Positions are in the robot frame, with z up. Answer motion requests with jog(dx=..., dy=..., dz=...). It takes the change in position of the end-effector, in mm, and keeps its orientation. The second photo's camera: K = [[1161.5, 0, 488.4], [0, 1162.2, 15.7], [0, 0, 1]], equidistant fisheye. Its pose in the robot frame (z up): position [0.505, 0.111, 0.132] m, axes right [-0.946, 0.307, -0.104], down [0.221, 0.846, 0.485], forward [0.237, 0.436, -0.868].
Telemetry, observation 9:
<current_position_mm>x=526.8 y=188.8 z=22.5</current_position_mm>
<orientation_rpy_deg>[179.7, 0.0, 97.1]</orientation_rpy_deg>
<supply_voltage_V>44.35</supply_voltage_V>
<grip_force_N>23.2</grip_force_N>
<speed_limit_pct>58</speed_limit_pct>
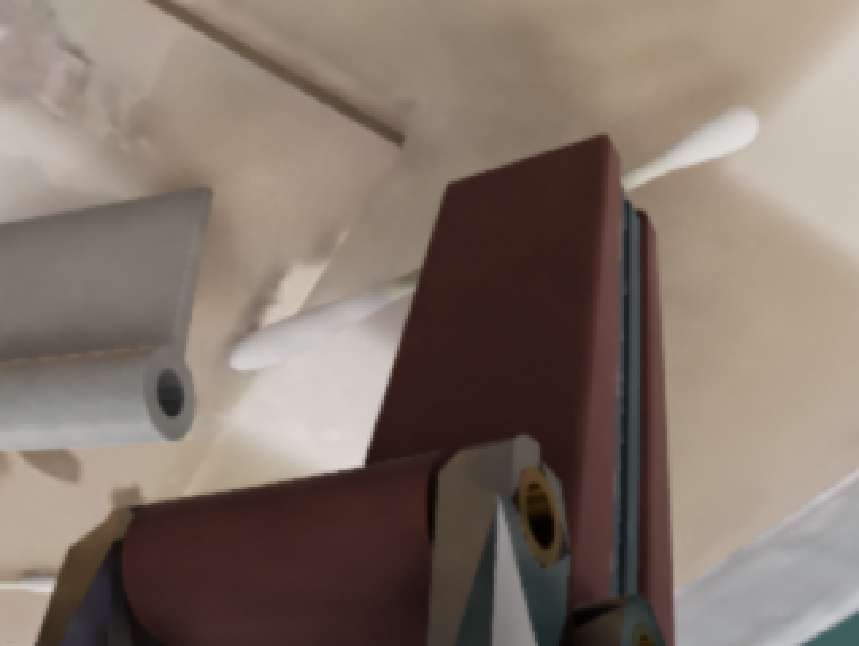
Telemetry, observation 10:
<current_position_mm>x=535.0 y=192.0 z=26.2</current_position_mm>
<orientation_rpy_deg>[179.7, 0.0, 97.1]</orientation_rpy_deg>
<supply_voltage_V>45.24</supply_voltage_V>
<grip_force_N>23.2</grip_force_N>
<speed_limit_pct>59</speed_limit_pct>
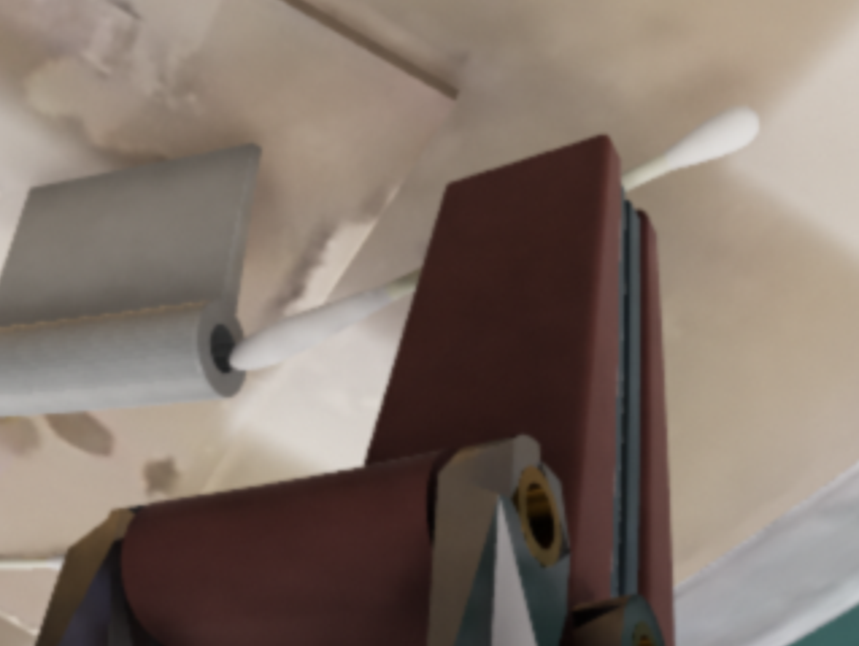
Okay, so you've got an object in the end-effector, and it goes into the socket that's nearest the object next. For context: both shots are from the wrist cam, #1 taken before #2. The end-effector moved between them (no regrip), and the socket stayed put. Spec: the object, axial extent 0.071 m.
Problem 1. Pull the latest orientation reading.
[179.7, 0.0, 97.1]

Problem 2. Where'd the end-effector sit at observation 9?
x=526.8 y=188.8 z=22.5
